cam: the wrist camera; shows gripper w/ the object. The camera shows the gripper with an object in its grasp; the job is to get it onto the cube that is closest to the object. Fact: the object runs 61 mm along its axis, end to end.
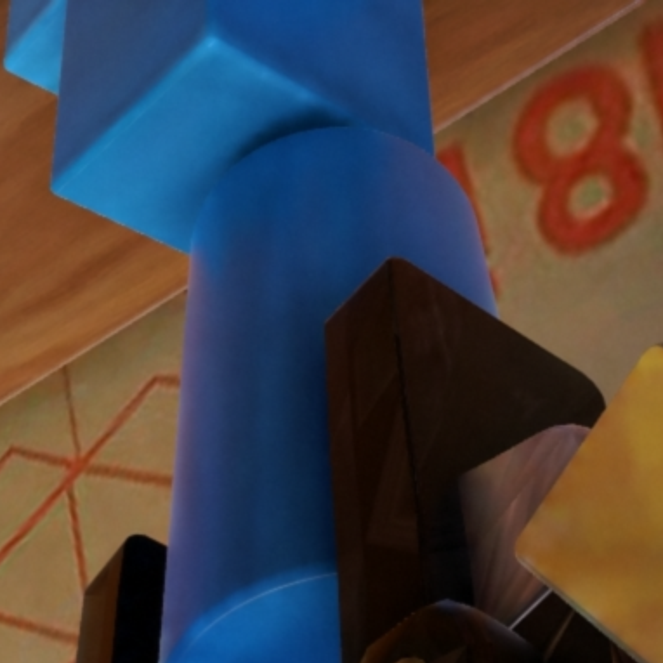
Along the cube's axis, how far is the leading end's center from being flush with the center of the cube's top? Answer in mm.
8.2 mm
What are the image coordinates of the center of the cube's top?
(241, 182)
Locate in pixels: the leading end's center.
(334, 255)
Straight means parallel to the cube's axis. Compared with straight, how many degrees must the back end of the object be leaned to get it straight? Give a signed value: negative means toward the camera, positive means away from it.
+22°
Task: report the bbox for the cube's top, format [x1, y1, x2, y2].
[44, 38, 442, 294]
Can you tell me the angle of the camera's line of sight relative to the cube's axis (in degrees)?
51
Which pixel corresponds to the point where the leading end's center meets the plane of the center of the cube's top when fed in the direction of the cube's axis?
(332, 192)
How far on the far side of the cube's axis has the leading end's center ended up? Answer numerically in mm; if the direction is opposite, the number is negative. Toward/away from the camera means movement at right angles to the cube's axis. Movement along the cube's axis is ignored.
2.0
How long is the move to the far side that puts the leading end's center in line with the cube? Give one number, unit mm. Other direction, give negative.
-2.0
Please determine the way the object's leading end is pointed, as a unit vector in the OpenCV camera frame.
[0.01, -0.62, 0.78]
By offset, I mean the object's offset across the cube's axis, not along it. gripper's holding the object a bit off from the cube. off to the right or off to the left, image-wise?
to the right
